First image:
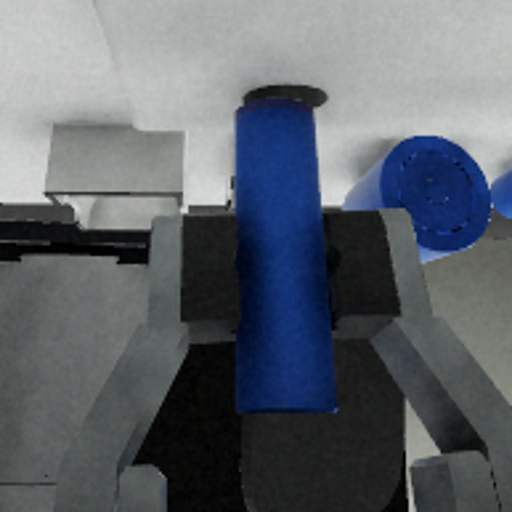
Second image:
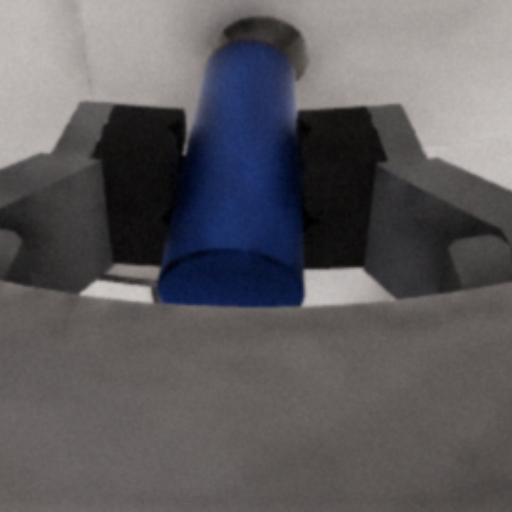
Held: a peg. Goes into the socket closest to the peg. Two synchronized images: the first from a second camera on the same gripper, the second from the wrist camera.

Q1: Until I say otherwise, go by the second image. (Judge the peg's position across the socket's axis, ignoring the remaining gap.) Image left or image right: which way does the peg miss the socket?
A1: Image left
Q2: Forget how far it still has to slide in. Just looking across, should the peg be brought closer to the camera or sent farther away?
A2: closer
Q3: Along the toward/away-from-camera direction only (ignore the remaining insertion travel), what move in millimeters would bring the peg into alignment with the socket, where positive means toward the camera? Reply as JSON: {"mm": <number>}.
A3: {"mm": 3.4}
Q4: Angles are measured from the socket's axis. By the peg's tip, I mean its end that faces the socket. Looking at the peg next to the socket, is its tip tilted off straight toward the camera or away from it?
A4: Its tip is tilted off away from the camera.
